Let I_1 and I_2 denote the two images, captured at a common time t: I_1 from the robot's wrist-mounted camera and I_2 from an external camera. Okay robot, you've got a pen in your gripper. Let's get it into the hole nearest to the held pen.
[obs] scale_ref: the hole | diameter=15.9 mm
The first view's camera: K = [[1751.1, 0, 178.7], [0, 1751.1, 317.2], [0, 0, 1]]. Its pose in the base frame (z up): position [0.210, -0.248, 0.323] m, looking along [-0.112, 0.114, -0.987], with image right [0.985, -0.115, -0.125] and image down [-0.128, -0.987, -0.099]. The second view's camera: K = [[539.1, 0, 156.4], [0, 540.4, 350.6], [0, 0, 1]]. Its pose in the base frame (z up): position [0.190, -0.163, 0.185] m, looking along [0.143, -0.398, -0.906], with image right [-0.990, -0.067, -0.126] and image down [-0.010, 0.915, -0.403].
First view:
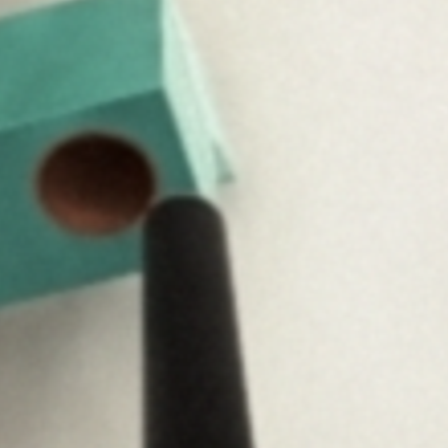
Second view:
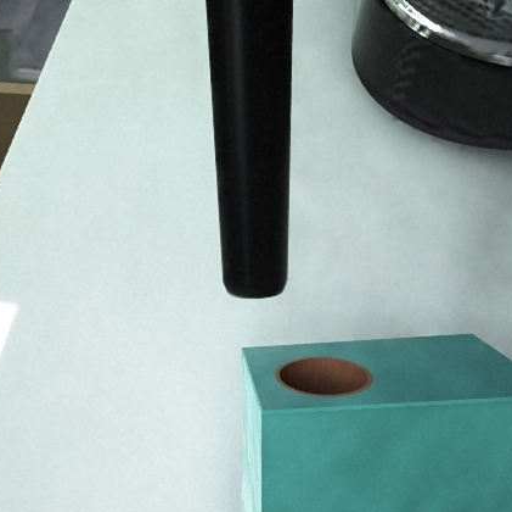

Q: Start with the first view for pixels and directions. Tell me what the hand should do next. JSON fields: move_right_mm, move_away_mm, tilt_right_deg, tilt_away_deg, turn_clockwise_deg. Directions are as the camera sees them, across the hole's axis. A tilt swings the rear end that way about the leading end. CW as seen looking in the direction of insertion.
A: {"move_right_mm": -11.6, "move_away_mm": 5.7, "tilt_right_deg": -1, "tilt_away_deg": -1, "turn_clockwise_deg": 0}
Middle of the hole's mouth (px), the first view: [96, 184]
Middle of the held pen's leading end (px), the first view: [183, 218]
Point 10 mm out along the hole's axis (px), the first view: [95, 225]
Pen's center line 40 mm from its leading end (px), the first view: [197, 424]
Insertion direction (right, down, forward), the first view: [-0.02, -0.61, 0.80]
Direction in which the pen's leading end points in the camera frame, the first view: [-0.04, -0.62, 0.79]
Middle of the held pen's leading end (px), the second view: [255, 296]
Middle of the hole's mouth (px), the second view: [322, 375]
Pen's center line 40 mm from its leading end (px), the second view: [249, 33]
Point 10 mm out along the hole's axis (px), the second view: [324, 325]
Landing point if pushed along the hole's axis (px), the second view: [256, 384]
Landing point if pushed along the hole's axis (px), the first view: [180, 149]
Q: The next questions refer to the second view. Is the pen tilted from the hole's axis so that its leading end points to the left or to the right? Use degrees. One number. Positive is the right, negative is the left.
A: 1
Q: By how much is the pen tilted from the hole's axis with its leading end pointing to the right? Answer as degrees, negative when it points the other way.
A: 1
